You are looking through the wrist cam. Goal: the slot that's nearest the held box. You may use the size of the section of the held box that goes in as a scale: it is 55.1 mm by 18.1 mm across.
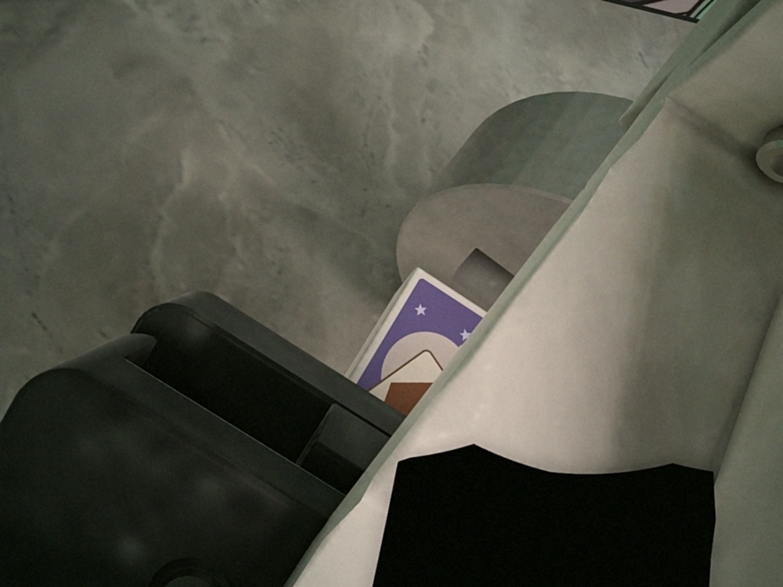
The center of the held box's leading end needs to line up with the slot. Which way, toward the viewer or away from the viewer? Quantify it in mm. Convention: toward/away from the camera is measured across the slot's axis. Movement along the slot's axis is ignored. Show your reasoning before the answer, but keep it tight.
Leading end at [498, 338], slot at [544, 324]
Gap along the axis ≈ 17.9 mm
Pushed straight in, it lands at [528, 288]
Its miss has a component of 22.9 px toward the viewer
Scale that way ≈ 2.11 px/mm
Offset = 22.9 / 2.11 = 10.9 mm
Final answer: Away, 10.9 mm
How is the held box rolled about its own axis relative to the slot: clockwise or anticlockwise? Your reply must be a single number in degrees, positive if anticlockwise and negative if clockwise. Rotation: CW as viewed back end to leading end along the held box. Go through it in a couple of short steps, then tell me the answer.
Across its leading end, its midline runs from [406, 278] to [588, 397]
Matched to the slot, that would run from [406, 278] to [588, 397]
So it's rolled about 0°
Final answer: 0
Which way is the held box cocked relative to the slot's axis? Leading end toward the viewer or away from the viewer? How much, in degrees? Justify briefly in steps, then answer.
Leading end at [498, 338]
10 mm back along its center line: [481, 370]
If it were straight, that would be at [479, 368]
The difference has a component of 0.7 px away from the viewer
At about 1.91 px/mm, that's 0.7 / 1.91 = 0.4 mm
Its back end leans asin(0.4 / 10) = 2° that way, so its leading end points toward the viewer
Final answer: Toward, 2°
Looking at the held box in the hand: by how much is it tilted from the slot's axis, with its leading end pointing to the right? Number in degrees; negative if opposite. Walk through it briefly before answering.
Leading end at [498, 338]
10 mm back along its center line: [481, 370]
If it were straight, that would be at [479, 368]
The difference has a component of 2.9 px to the right
At about 4.15 px/mm, that's 2.9 / 4.15 = 0.7 mm
Its back end leans asin(0.7 / 10) = 4° that way, so its leading end points to the left
Final answer: -4
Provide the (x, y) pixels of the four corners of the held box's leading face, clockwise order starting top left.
[417, 263], [608, 388], [570, 405], [396, 292]
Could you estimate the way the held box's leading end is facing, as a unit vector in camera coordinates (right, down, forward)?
[0.47, -0.75, 0.46]
